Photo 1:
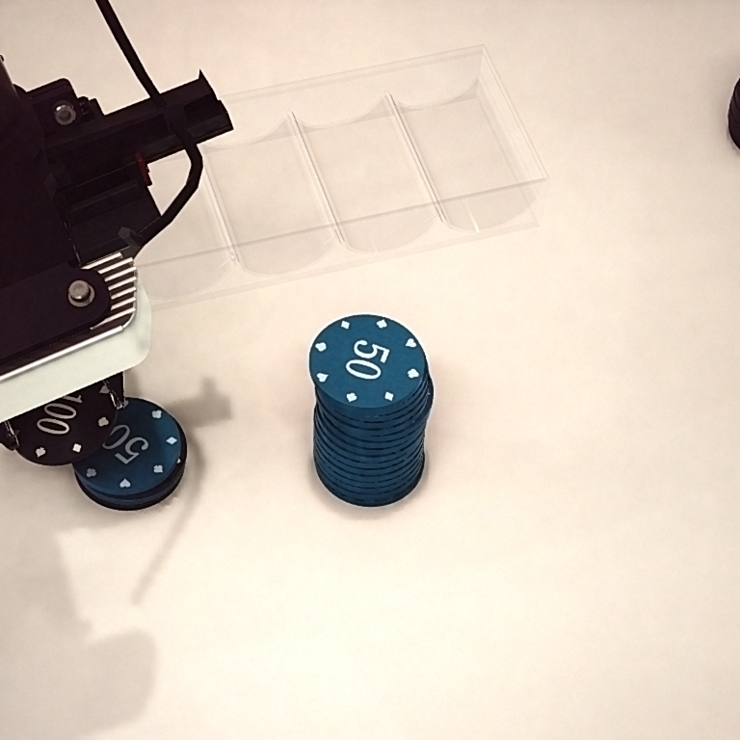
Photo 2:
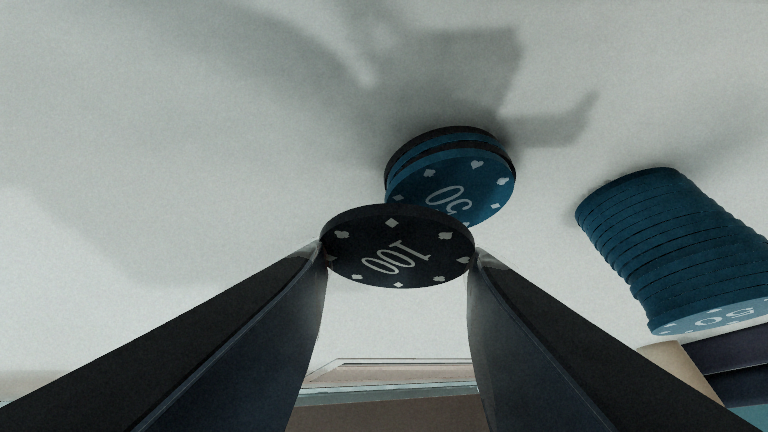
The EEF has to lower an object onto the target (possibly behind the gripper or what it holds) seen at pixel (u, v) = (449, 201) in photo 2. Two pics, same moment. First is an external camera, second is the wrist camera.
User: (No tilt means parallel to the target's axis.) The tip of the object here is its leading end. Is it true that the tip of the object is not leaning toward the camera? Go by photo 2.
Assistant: Yes

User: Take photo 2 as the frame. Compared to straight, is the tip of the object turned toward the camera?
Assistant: No

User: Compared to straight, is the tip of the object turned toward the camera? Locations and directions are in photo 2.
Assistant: No

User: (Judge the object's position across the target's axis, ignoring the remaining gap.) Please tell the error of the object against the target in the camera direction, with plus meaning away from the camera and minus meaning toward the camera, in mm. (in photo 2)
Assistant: -10.2 mm

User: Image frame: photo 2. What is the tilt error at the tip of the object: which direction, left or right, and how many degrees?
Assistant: Right, 10°

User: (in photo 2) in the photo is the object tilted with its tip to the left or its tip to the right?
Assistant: right

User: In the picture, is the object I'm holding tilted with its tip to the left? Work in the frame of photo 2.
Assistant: No

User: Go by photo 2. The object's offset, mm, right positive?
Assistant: -16.9 mm

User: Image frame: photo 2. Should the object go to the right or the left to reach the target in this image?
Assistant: The right

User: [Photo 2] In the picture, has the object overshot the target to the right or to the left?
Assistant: It has overshot to the left.
